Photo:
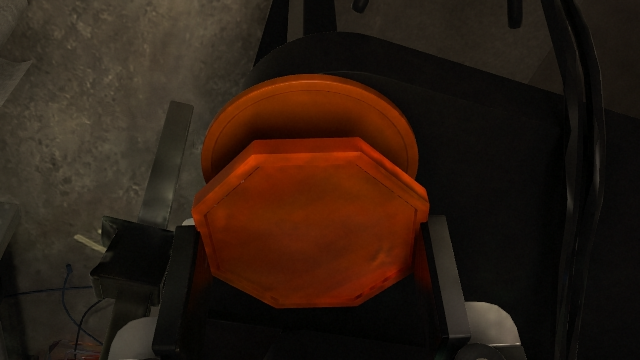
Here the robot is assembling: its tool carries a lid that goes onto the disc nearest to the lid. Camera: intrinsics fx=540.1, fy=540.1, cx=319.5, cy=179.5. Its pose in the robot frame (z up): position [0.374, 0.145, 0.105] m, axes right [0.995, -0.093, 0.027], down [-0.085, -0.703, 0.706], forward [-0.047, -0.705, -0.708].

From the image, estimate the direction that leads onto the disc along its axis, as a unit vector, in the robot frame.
[0.00, 0.00, -1.00]

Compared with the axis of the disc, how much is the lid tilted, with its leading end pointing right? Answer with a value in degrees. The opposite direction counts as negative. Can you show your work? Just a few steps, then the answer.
Leading end at (312, 224)
10 mm back along its center line: (312, 250)
If it were straight, that would be at (313, 251)
The difference has a component of 0.4 px left
At about 3.63 px/mm, that's 0.4 / 3.63 = 0.1 mm
Its back end leans asin(0.1 / 10) = 1° that way, so its leading end points right
Answer: 1

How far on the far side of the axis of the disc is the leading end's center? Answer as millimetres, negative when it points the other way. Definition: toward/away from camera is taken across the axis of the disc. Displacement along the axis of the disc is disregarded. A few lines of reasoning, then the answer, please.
Leading end at (312, 224), disc at (310, 171)
Gap along the axis ≈ 17.4 mm
Pushed straight on, it lands at (311, 181)
Its miss has a component of 9.9 px farther from the camera
Scale that way ≈ 2.31 px/mm
Offset = 9.9 / 2.31 = 4.3 mm
Answer: 4.3

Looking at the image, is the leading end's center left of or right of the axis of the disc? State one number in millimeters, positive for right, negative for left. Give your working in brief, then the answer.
Leading end at (312, 224), disc at (310, 171)
Gap along the axis ≈ 17.4 mm
Pushed straight on, it lands at (311, 181)
Its miss has a component of 1.2 px right
Scale that way ≈ 3.23 px/mm
Offset = 1.2 / 3.23 = 0.4 mm
Answer: 0.4

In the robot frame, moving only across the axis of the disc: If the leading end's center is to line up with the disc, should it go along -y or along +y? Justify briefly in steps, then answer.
Move right ≈ -0.4 mm, along [1.00, -0.09, 0.00]
Move farther from the camera ≈ -4.3 mm, along [-0.09, -1.00, 0.00]
y: -0.4 × -0.09 + -4.3 × -1.0 = 4.3 mm
Answer: +y

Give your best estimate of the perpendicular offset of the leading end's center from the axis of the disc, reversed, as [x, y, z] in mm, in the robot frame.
[0.0, 4.3, 0.0]

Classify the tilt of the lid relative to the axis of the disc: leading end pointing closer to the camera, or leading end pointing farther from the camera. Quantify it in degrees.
3° farther

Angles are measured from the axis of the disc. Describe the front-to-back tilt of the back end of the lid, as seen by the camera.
Leaning toward the camera
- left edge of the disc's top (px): (200, 173)
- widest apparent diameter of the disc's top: 218 px
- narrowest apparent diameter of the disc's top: 158 px
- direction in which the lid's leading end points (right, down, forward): [-0.02, -0.67, 0.75]
